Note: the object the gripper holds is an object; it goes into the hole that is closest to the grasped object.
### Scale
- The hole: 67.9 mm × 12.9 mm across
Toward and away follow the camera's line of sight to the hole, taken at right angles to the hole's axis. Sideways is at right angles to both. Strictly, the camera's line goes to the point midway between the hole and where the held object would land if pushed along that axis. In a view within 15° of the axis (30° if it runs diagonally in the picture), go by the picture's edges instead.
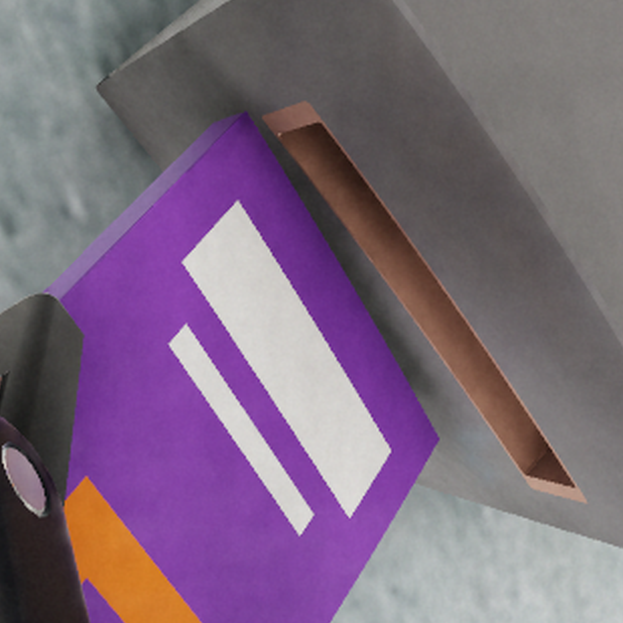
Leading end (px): (336, 289)
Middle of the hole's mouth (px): (437, 318)
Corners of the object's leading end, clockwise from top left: (213, 122), (247, 109), (441, 438), (406, 440)
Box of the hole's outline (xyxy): [276, 121, 576, 488]
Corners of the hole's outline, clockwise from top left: (276, 134), (320, 121), (576, 488), (524, 475)
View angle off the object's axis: 48.6°
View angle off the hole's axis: 66.1°
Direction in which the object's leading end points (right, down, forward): [0.58, -0.62, 0.53]
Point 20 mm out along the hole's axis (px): (345, 416)
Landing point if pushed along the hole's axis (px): (354, 271)

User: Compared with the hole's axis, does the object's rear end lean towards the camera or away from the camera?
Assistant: Towards

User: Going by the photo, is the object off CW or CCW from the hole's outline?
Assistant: It's off 7.4° CW.

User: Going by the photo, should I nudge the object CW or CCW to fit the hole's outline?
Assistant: Nudge it 7.4° CCW.

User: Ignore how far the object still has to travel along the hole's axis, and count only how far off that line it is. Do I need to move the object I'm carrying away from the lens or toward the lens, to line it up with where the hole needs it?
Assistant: I need to move it toward the lens.

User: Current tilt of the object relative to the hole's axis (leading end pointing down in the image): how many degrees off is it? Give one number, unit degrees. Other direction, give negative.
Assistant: -7.4
